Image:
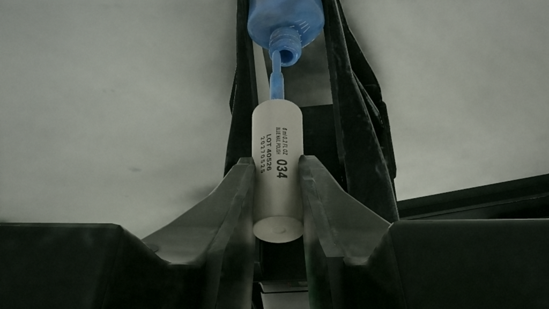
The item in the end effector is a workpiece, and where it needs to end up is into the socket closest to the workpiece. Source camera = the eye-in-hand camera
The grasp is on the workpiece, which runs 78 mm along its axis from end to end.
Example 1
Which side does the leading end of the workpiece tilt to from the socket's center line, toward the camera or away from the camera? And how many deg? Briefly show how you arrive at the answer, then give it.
Leading end at (276, 51)
50 mm back along its center line: (277, 153)
If it were straight, that would be at (274, 156)
The difference has a component of 3.1 px toward the camera
At about 1.94 px/mm, that's 3.1 / 1.94 = 1.6 mm
Its back end leans asin(1.6 / 50) = 2° that way, so its leading end points away from the camera
So: Away, 2°

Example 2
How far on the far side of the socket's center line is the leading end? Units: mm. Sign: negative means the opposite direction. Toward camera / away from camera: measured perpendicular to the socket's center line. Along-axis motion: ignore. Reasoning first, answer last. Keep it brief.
Leading end at (276, 51), socket at (285, 56)
Gap along the axis ≈ 1.1 mm
Pushed straight in, it lands at (276, 49)
Its miss has a component of 6.7 px toward the camera
Scale that way ≈ 2.03 px/mm
Offset = 6.7 / 2.03 = 3.3 mm
So: -3.3

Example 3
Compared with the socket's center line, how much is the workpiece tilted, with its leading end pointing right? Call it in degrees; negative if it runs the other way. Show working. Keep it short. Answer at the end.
Leading end at (276, 51)
50 mm back along its center line: (277, 153)
If it were straight, that would be at (274, 156)
The difference has a component of 3.0 px right
At about 3.18 px/mm, that's 3.0 / 3.18 = 0.9 mm
Its back end leans asin(0.9 / 50) = 1° that way, so its leading end points left
So: -1
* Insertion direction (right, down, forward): [0.01, -0.79, 0.61]
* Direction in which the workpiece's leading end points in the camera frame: [0.00, -0.77, 0.63]
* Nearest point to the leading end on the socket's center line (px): (285, 58)
